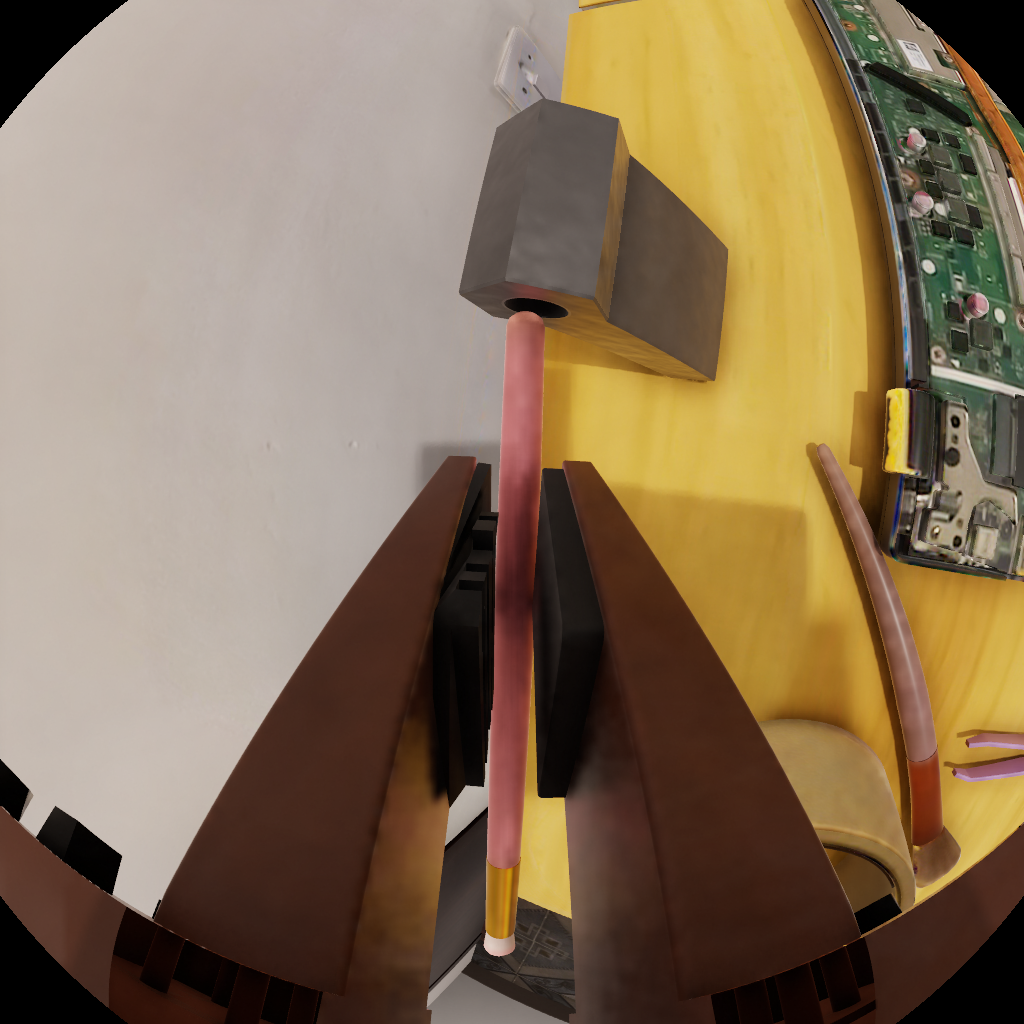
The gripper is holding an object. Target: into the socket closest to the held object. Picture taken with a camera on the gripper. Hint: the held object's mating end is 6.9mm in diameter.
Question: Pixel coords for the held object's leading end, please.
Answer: (526, 314)
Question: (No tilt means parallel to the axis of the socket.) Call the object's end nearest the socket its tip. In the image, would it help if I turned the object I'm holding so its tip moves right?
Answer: Yes
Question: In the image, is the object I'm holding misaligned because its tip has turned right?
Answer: No
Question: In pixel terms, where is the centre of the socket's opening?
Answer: (536, 308)
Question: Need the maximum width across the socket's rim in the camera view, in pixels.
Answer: 65
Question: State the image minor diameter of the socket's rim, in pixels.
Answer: 17
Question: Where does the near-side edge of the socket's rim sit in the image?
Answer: (538, 299)
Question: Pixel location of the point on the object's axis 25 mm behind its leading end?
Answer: (521, 451)
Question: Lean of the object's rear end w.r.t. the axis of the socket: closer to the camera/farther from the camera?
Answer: Closer
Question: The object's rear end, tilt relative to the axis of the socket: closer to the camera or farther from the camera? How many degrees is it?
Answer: 9° closer
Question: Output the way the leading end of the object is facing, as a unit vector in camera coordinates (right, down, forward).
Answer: [0.04, -1.00, -0.04]
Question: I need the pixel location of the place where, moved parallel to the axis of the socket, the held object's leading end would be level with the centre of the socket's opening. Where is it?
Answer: (527, 307)
